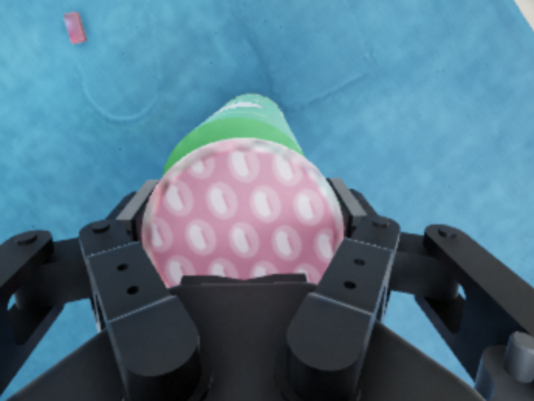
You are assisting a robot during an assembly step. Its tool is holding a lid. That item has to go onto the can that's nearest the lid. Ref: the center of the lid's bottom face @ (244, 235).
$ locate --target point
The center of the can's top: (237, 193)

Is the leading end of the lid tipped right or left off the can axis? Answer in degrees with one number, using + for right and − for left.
-2
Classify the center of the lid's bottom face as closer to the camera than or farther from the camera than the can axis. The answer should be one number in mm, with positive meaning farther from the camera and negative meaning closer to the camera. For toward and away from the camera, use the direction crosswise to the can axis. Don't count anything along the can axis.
5
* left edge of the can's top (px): (160, 184)
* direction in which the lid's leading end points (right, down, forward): [-0.04, -0.16, 0.99]
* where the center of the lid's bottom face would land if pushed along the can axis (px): (246, 205)
